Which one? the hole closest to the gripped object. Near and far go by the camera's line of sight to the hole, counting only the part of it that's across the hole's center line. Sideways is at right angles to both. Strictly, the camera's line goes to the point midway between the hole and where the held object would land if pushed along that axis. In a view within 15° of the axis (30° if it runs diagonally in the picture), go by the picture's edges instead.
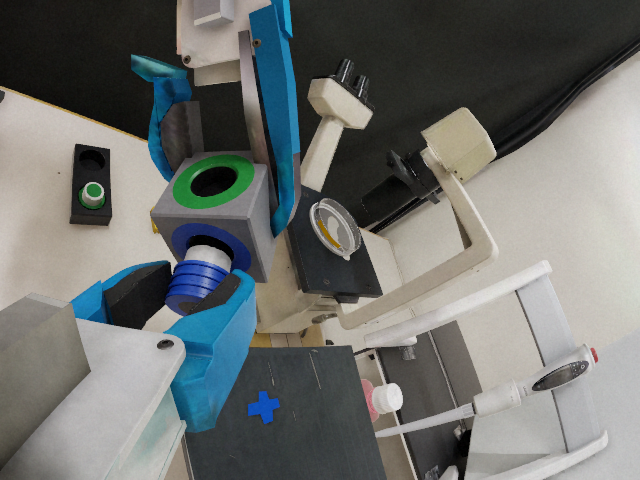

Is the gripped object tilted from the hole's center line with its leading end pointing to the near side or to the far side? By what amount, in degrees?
1 deg to the near side
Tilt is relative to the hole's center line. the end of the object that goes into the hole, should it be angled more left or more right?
right
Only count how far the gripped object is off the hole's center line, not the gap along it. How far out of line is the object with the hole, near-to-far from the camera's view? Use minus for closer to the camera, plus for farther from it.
+3.9 mm
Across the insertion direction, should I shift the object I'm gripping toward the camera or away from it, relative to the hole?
I should shift it toward the camera.
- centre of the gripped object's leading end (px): (209,257)
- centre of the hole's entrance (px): (210,252)
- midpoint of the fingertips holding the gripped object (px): (203,287)
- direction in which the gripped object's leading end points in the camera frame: [0.02, -0.80, 0.60]
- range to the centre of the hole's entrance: 21.1 cm
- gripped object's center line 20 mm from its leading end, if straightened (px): (200,282)
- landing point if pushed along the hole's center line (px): (209,255)
